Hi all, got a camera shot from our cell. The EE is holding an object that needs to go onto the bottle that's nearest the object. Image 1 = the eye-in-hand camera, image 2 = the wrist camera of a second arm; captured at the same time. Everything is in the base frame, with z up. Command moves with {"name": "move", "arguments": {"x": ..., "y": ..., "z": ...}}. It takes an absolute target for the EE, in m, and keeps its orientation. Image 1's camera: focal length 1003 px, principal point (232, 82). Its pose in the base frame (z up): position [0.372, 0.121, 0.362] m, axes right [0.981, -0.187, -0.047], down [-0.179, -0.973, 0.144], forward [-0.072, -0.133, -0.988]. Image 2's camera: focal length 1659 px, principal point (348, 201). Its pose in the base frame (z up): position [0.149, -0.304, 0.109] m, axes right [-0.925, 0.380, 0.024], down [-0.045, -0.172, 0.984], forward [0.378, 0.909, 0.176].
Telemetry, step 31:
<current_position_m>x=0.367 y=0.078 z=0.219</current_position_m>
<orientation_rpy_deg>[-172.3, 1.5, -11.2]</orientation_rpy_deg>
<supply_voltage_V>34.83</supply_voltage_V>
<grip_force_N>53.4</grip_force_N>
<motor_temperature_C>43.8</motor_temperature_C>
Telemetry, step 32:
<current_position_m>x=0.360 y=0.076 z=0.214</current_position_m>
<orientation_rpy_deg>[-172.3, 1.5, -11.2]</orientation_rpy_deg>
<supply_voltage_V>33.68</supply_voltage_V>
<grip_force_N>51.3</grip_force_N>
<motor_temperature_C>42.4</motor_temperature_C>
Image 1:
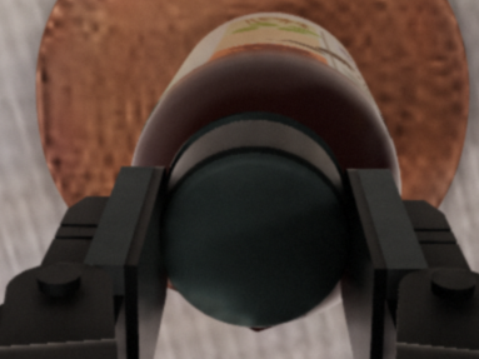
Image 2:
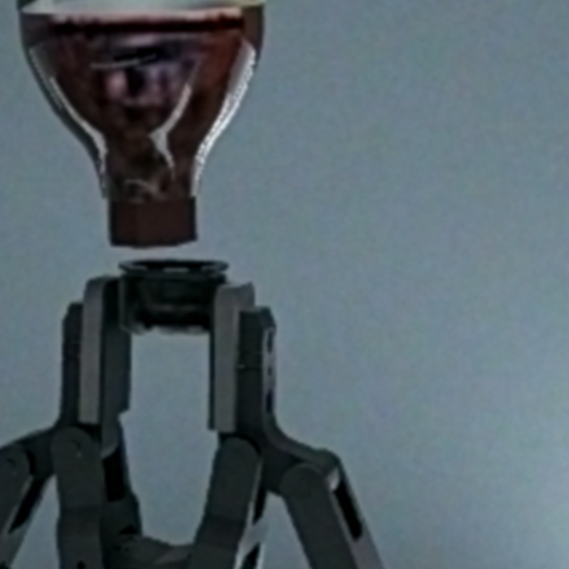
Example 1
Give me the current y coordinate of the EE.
0.076 m
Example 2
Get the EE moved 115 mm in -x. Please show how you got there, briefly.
Now at x=0.360 y=0.076 z=0.214
Move by x=-0.115 y=0.000 z=0.000
x: 0.360 - 0.115 = 0.245
y: 0.076 + 0.000 = 0.076
z: 0.214 + 0.000 = 0.214
Answer: {"name": "move", "arguments": {"x": 0.245, "y": 0.076, "z": 0.214}}
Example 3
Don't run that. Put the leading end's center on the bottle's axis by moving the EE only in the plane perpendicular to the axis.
{"name": "move", "arguments": {"x": 0.358, "y": 0.061, "z": 0.214}}
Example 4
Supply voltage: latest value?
33.68 V
